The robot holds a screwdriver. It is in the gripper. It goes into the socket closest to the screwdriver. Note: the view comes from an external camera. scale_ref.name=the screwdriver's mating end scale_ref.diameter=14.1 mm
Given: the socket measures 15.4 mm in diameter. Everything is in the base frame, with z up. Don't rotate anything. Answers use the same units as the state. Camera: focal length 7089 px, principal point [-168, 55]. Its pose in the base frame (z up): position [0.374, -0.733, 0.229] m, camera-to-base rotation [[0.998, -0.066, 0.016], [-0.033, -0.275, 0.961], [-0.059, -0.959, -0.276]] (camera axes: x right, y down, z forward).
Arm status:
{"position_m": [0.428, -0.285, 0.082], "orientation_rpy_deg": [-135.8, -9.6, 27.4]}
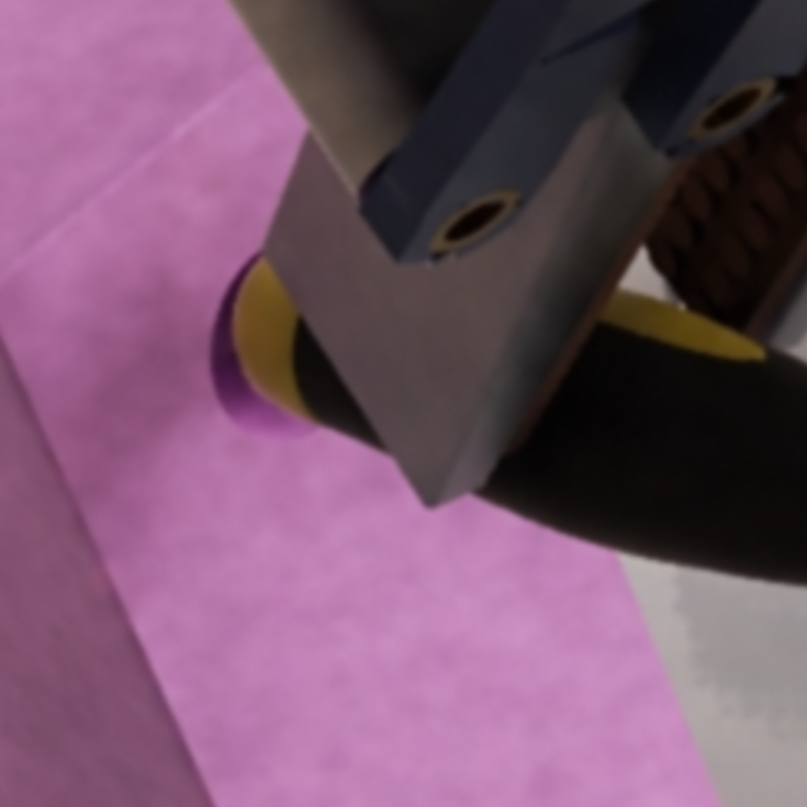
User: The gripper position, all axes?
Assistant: [0.428, -0.285, 0.082]
